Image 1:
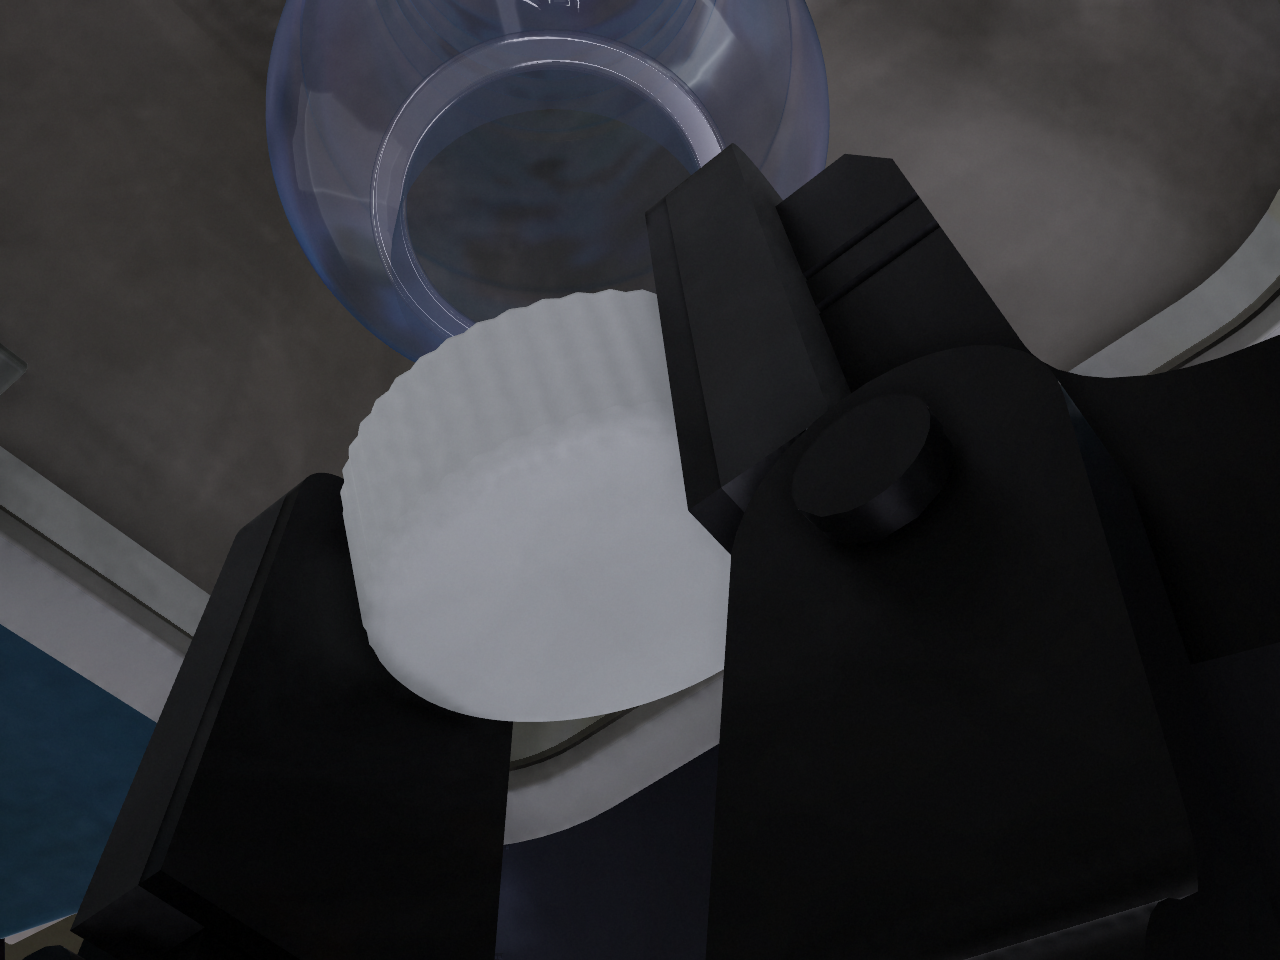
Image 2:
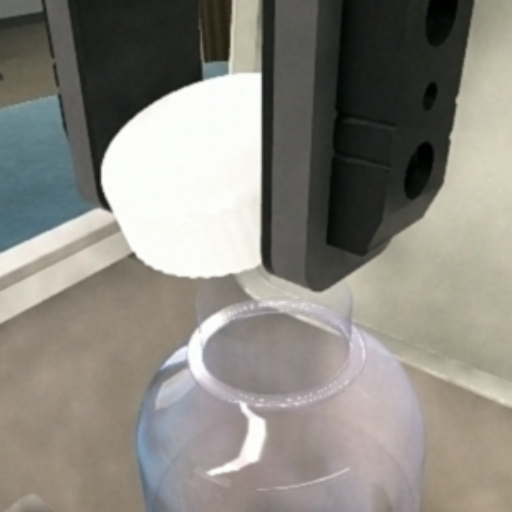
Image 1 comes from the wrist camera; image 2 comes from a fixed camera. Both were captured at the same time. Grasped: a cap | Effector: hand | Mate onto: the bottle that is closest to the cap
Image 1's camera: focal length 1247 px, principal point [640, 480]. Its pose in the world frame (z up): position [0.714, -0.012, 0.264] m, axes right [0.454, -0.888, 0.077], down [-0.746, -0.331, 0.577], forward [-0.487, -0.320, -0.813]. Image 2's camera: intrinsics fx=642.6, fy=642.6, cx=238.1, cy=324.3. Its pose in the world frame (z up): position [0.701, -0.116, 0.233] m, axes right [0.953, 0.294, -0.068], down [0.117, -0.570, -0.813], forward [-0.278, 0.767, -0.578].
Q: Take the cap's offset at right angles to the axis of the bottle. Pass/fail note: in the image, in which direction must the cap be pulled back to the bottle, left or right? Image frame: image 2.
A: Right
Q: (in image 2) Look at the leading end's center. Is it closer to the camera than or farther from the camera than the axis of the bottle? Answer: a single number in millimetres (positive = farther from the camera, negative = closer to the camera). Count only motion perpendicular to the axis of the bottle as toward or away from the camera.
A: -1.5
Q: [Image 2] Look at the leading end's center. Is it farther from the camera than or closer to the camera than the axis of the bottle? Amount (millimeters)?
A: 1.5 mm closer
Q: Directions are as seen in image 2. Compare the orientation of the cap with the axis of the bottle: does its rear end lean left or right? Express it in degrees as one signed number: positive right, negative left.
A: -11
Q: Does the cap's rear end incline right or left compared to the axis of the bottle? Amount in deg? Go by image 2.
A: 11° left
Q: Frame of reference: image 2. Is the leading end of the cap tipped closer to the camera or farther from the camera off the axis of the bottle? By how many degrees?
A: 13° farther
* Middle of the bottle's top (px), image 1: [555, 219]
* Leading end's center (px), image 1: [575, 467]
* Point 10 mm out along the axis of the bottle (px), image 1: [557, 272]
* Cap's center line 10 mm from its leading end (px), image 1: [612, 582]
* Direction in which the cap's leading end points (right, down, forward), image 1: [-0.27, -0.73, 0.63]
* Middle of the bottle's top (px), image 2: [275, 344]
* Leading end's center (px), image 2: [229, 199]
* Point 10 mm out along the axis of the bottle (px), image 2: [273, 296]
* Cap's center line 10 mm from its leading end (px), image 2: [208, 140]
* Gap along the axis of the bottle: 28.1 mm
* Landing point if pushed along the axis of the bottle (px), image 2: [241, 352]
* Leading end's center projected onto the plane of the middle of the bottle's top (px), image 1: [564, 283]
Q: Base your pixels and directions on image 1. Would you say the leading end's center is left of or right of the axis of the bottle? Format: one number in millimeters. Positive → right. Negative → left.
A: 0.5
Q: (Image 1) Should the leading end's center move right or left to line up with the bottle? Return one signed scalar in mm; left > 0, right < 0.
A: 0.5
